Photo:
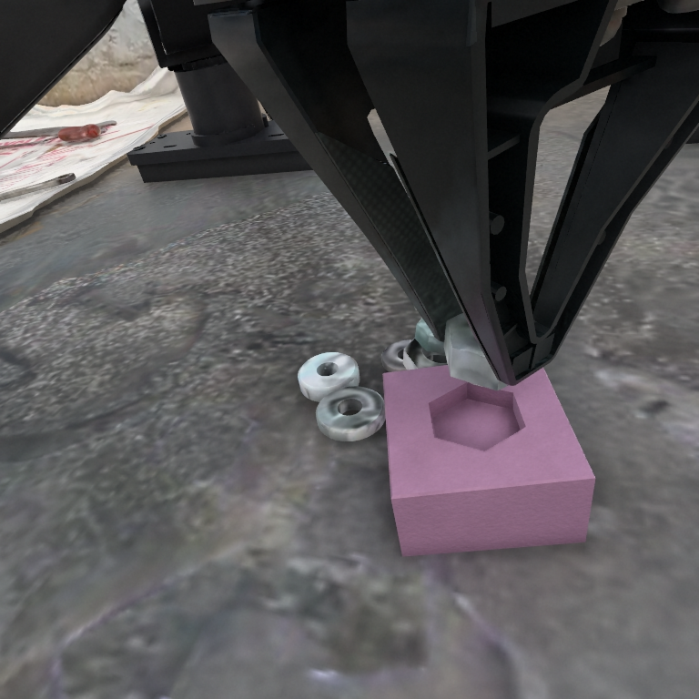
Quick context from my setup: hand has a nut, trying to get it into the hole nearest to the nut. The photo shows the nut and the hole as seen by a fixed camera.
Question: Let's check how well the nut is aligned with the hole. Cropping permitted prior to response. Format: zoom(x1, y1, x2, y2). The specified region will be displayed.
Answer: zoom(400, 300, 600, 500)
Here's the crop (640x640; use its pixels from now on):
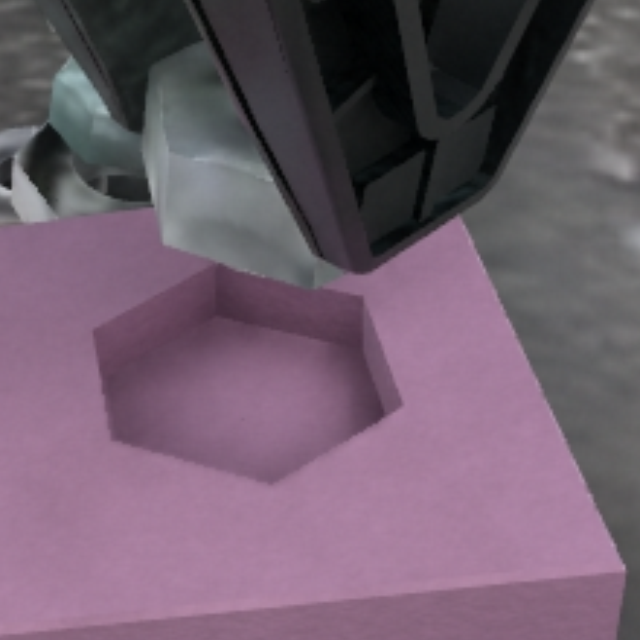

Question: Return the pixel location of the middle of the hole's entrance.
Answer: (240, 366)

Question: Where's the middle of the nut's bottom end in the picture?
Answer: (279, 197)

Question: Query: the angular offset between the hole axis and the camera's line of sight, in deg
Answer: 46°

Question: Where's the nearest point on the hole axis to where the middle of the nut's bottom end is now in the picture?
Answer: (234, 213)

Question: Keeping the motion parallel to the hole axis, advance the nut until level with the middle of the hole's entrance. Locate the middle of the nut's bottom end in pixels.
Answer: (282, 350)

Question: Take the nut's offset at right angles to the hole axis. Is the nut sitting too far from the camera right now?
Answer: Yes

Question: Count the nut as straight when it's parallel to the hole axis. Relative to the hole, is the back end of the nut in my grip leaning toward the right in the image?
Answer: Yes
